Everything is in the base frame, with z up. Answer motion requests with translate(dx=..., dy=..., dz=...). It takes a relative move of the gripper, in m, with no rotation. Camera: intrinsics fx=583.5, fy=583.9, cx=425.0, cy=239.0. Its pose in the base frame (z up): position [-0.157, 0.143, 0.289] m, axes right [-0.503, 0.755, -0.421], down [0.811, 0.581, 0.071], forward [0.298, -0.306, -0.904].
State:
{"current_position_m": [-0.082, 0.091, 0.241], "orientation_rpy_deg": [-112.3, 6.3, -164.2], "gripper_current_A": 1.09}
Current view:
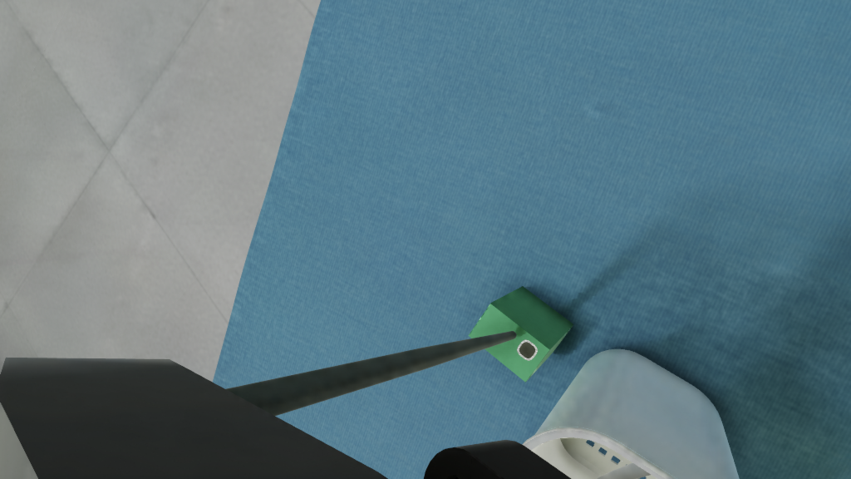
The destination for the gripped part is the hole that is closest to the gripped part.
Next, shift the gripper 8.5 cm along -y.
translate(dx=0.000, dy=-0.085, dz=0.000)

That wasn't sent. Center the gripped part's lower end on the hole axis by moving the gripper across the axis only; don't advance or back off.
translate(dx=0.003, dy=0.008, dz=0.000)
